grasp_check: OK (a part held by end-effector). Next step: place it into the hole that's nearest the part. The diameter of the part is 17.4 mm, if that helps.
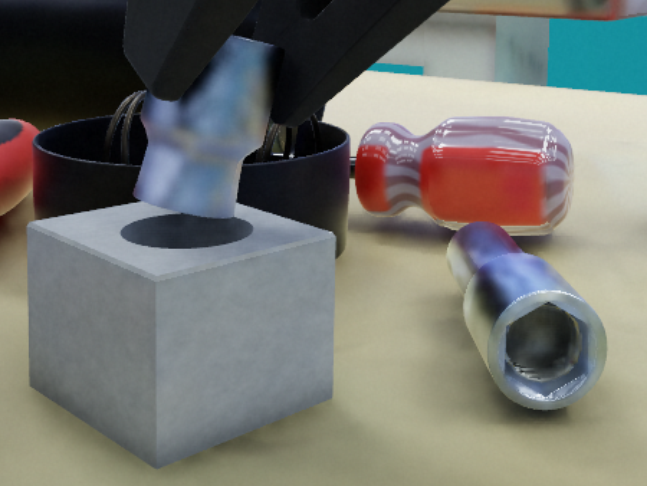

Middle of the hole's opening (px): [187, 229]
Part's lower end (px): [183, 206]
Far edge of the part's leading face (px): [182, 198]
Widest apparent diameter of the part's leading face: 103 px
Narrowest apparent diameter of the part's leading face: 14 px
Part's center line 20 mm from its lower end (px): [217, 67]
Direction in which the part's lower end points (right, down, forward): [-0.23, 0.97, -0.04]
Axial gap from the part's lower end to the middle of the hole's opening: 2.9 mm
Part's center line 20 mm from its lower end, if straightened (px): [183, 64]
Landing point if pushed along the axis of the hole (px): [183, 225]
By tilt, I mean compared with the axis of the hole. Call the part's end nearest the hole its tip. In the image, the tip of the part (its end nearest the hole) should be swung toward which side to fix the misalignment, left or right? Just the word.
right
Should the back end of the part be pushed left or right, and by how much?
Left, 14°
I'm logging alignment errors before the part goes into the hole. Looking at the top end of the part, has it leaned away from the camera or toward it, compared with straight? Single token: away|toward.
away
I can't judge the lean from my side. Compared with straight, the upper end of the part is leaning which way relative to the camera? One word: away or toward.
away
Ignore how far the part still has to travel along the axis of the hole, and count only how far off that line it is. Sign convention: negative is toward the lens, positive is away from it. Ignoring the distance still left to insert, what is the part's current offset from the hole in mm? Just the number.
2.1
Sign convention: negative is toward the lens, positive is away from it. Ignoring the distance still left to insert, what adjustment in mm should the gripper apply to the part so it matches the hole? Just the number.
-2.1
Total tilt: 15 degrees
